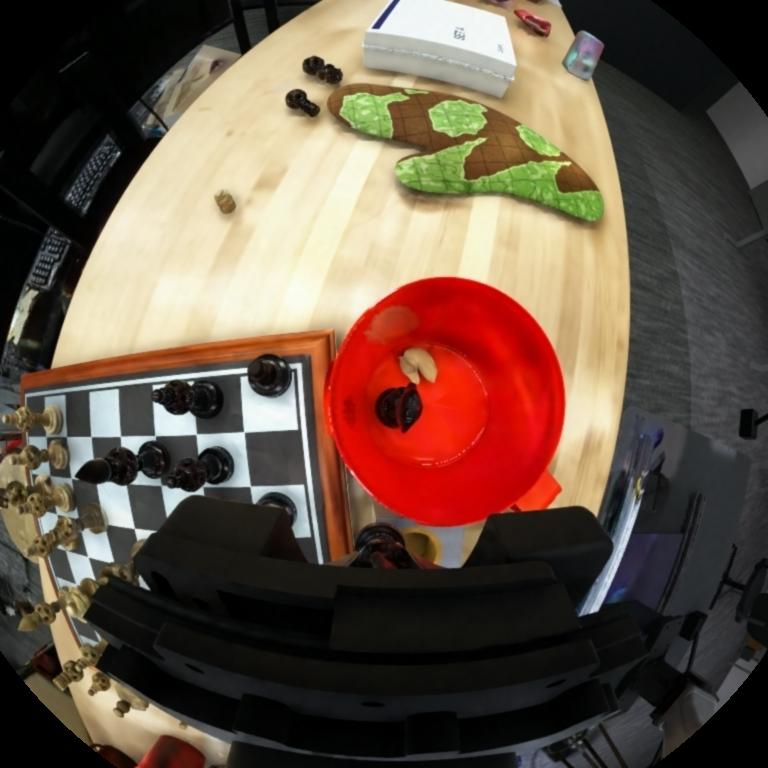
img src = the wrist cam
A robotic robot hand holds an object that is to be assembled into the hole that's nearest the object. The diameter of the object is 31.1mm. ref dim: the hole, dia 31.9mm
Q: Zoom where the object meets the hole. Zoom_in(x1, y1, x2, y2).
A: zoom_in(270, 440, 480, 650)
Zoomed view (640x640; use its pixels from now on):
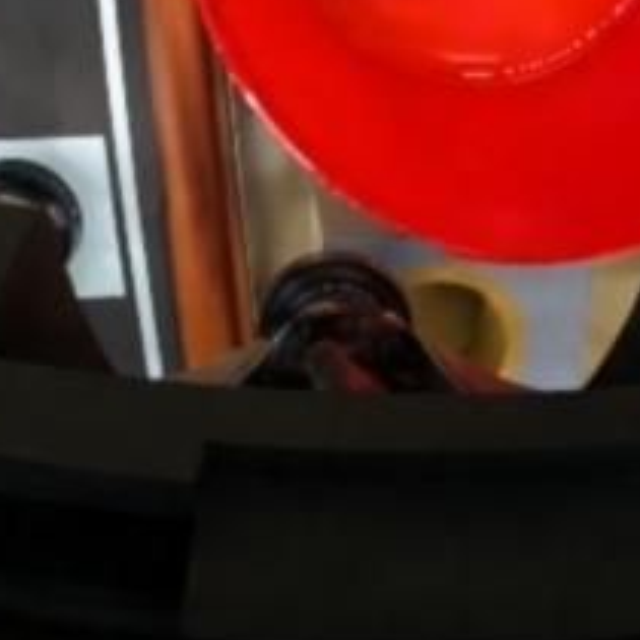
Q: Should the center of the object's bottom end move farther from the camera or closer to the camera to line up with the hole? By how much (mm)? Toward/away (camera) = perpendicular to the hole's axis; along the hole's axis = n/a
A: 16 mm farther
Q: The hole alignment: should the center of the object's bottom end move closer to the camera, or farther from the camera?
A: Farther
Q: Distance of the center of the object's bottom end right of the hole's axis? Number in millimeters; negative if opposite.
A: -18
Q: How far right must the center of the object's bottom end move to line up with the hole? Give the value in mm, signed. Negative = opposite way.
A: 18
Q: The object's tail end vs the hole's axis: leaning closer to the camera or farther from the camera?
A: Closer
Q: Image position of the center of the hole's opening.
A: (434, 349)
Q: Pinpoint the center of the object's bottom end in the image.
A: (335, 324)
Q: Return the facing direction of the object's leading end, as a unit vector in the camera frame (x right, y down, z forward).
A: [-0.05, 0.30, 0.95]
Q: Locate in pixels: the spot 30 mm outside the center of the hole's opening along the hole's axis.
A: (461, 412)
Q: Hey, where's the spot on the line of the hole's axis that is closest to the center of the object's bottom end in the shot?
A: (441, 366)
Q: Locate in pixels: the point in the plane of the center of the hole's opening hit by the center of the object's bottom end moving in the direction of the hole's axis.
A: (332, 308)
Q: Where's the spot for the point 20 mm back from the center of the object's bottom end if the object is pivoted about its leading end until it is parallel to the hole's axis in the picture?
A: (343, 366)
